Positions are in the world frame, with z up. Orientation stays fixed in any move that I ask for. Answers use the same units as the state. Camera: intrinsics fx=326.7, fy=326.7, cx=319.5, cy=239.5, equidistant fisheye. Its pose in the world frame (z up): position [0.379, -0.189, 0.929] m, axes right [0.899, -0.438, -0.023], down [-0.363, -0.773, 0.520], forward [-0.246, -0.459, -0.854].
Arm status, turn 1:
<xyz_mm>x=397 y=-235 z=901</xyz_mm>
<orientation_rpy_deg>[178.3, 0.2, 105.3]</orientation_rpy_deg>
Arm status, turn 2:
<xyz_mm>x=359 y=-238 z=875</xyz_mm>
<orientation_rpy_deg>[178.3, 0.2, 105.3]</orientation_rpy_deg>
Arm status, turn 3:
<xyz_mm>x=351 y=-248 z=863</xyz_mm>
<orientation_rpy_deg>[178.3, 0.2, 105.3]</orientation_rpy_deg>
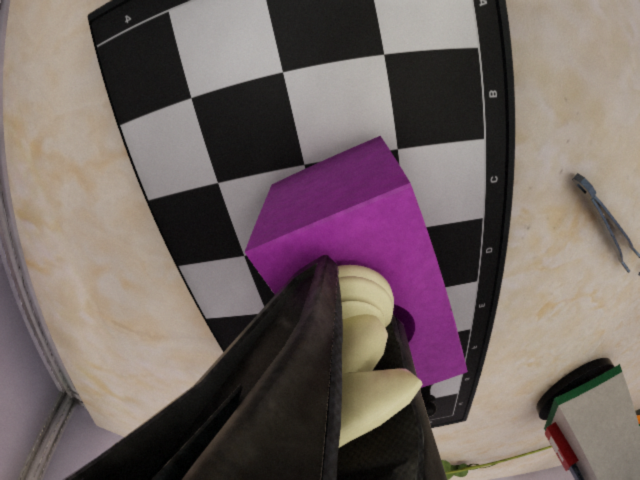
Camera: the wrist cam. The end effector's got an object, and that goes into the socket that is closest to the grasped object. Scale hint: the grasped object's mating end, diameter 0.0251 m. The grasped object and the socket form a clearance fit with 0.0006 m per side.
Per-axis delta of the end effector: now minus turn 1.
x=-46 y=-13 z=-38

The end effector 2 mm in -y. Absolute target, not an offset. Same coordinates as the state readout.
x=351 y=-250 z=863

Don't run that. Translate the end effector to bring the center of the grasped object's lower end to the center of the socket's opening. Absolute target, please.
x=353 y=-267 z=860
